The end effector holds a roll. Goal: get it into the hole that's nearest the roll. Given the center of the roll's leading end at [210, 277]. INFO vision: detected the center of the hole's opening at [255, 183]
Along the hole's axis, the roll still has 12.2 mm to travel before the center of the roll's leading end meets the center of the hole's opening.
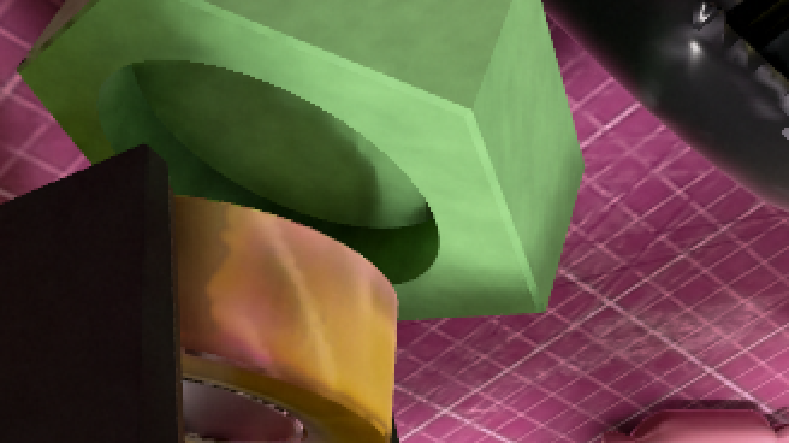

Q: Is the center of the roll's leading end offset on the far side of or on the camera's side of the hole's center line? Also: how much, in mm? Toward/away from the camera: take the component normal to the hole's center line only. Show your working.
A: Leading end at [210, 277], hole at [255, 183]
Gap along the axis ≈ 12.2 mm
Pushed straight in, it lands at [250, 197]
Its miss has a component of 15.0 px away from the camera
Scale that way ≈ 3.33 px/mm
Offset = 15.0 / 3.33 = 4.5 mm
Answer: 4.5 mm to the far side
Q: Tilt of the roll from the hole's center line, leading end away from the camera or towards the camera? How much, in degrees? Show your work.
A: If it were straight, the roll would be seen about 71° from end-on
It's seen about 70° from end-on
Its tail end leans 71 - 70 = 1° towards the camera, so its leading end points away from the camera
Answer: 1° away
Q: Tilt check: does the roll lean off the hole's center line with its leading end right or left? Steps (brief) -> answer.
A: Leading end at [210, 277]
10 mm back along its center line: [195, 358]
If it were straight, that would be at [174, 350]
The difference has a component of 22.9 px right
At about 8.63 px/mm, that's 22.9 / 8.63 = 2.7 mm
Its tail end leans asin(2.7 / 10) = 16° that way, so its leading end points left
Answer: left
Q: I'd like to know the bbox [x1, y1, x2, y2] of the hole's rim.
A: [98, 59, 439, 286]
